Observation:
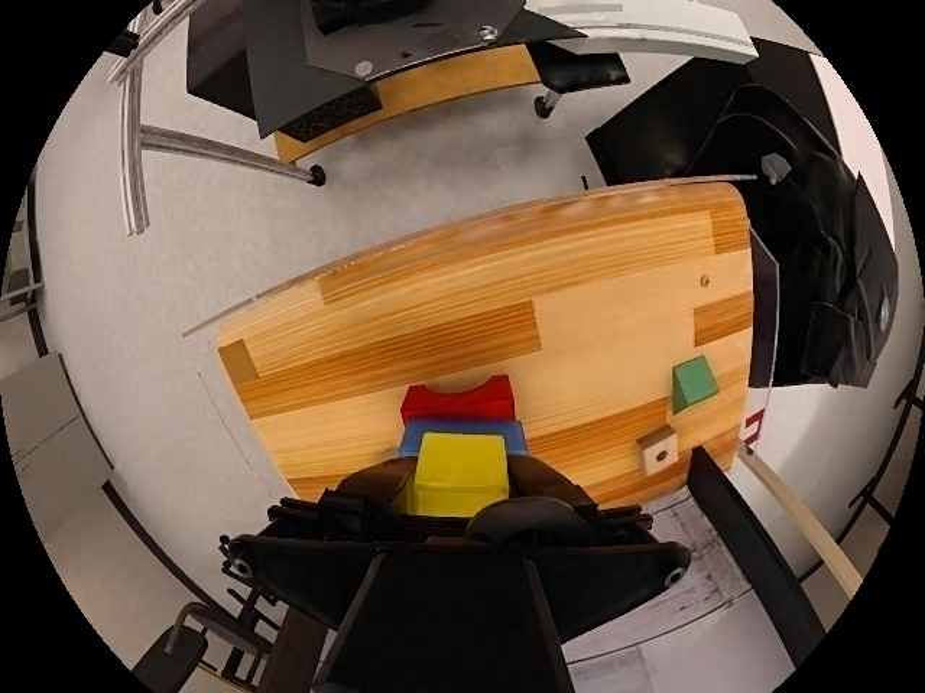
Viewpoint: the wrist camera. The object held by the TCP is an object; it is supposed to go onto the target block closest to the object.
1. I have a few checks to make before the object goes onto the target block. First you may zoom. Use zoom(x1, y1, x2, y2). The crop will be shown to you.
zoom(350, 310, 620, 580)
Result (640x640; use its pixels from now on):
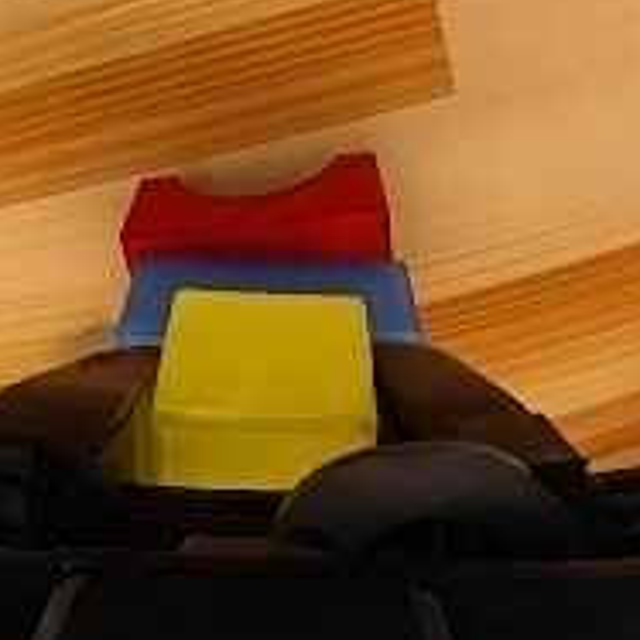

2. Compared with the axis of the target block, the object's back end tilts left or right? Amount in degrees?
0°

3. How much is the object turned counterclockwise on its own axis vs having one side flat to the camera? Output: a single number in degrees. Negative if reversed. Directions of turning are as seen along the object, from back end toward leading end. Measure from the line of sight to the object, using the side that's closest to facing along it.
0

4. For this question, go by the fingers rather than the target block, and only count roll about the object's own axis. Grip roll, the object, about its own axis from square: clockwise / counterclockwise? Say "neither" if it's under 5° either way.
neither

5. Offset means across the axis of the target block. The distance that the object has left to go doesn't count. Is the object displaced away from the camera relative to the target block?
No

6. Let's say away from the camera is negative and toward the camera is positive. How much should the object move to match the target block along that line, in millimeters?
-20.7 mm

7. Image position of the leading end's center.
(266, 357)

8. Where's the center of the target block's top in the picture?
(268, 389)

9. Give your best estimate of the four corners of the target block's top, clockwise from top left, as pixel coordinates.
(113, 328), (425, 333), (410, 436), (128, 430)

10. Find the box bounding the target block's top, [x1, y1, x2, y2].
[113, 328, 425, 436]

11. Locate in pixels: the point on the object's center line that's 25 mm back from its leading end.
(262, 465)

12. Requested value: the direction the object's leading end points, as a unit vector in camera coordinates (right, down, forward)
[0.02, -0.33, 0.94]

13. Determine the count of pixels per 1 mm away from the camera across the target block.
3.6

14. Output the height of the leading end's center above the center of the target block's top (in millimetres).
14.8 mm

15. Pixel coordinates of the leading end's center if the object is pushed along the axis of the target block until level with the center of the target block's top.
(269, 307)

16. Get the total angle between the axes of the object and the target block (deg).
0°
